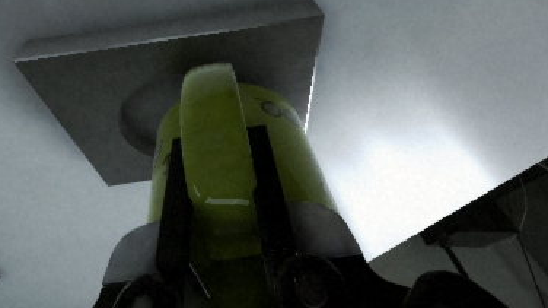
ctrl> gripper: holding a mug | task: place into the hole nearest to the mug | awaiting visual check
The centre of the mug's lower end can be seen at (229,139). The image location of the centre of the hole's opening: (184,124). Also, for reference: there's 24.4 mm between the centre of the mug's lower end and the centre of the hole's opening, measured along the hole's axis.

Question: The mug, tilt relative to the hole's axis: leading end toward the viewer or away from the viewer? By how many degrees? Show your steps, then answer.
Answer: If it were straight, the mug would be seen about 52° from end-on
It's seen about 49° from end-on
Its tail end leans 52 - 49 = 3° toward the viewer, so its leading end points away from the viewer
So: 3° away
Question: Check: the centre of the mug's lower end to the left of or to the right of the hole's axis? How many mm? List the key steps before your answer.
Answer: Leading end at (229,139), hole at (184,124)
Gap along the axis ≈ 24.4 mm
Pushed straight in, it lands at (224,109)
Its miss has a component of 41.2 px to the right
Scale that way ≈ 1.51 px/mm
Offset = 41.2 / 1.51 = 27.3 mm
So: 27.3 mm right
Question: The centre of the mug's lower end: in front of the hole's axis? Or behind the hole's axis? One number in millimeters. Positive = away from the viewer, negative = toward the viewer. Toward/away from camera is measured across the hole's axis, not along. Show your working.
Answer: Leading end at (229,139), hole at (184,124)
Gap along the axis ≈ 24.4 mm
Pushed straight in, it lands at (224,109)
Its miss has a component of 11.6 px toward the viewer
Scale that way ≈ 1.03 px/mm
Offset = 11.6 / 1.03 = 11.3 mm
So: -11.3
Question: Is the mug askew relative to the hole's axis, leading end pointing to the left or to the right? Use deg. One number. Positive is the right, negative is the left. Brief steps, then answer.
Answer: Leading end at (229,139)
50 mm back along its center line: (240,221)
If it were straight, that would be at (242,224)
The difference has a component of 2.3 px to the left
At about 2.16 px/mm, that's 2.3 / 2.16 = 1.1 mm
Its tail end leans asin(1.1 / 50) = 1° that way, so its leading end points to the right
So: 1
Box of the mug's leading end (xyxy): [157, 82, 299, 180]
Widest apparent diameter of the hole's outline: 130 px
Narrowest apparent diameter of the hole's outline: 87 px
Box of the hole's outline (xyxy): [117, 74, 247, 161]
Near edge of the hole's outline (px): (176,74)
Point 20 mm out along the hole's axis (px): (185,149)
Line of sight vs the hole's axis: 49°
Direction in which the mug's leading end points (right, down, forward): [-0.09, -0.64, 0.76]
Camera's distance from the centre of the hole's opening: 19.4 cm
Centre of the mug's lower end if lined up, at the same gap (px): (185,154)
